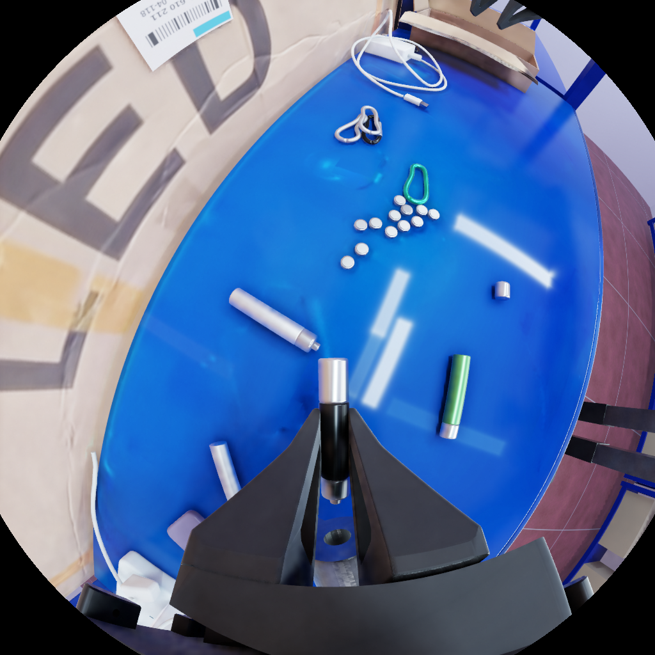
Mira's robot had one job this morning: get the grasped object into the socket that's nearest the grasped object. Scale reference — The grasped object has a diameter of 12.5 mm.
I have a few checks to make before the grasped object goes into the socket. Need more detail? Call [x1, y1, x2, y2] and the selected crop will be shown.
[210, 390, 390, 570]
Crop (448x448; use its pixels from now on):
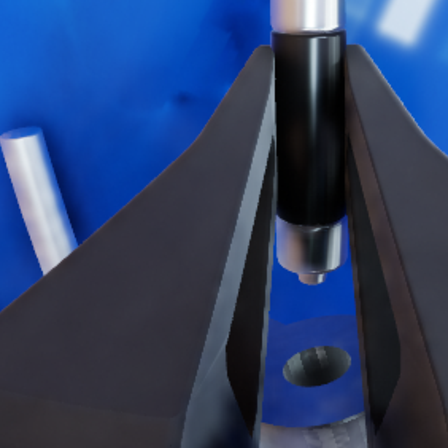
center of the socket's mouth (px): (316, 365)
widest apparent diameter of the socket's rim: 69 px
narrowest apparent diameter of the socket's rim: 39 px
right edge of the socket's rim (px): (350, 357)
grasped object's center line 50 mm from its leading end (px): (308, 11)
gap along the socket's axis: 22 mm
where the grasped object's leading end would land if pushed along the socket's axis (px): (337, 366)
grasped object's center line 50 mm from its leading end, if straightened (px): (246, 19)
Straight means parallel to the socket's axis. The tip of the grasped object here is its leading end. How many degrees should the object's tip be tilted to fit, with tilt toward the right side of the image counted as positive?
12°
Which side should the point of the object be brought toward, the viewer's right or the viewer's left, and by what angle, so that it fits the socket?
The viewer's right, 12°
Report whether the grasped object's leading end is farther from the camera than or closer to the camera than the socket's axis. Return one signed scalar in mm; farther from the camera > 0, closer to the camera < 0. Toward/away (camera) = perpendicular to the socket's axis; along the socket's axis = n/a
-2
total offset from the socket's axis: 4 mm
